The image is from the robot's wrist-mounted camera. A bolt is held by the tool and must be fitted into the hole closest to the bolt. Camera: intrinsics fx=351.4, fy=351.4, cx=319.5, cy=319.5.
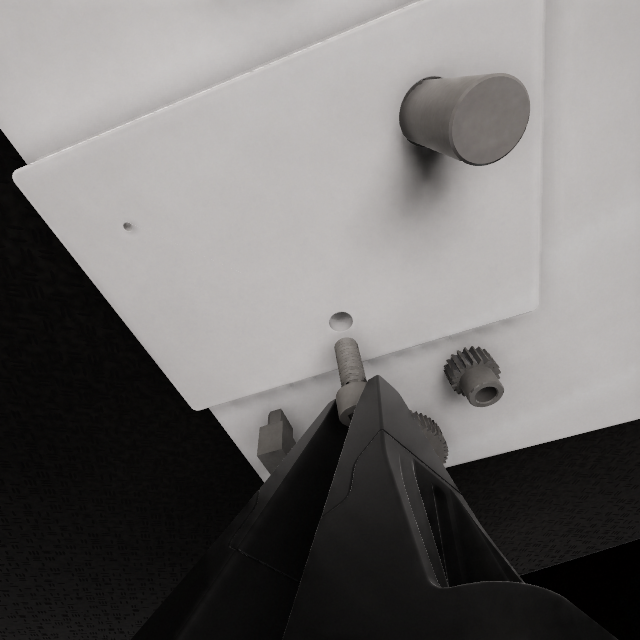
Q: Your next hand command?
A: Swing the bolt's tail end 10° toward the viewer, pivoting on its leading end. Then guide it straight in.
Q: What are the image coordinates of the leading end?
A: [345, 345]
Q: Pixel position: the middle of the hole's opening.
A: [340, 322]
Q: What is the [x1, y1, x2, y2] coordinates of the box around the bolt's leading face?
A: [334, 337, 357, 353]
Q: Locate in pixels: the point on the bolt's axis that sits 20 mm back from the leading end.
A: [356, 392]
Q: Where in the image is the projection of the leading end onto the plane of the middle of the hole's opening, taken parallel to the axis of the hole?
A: [340, 322]
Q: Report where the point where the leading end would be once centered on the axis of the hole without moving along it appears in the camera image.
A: [345, 345]
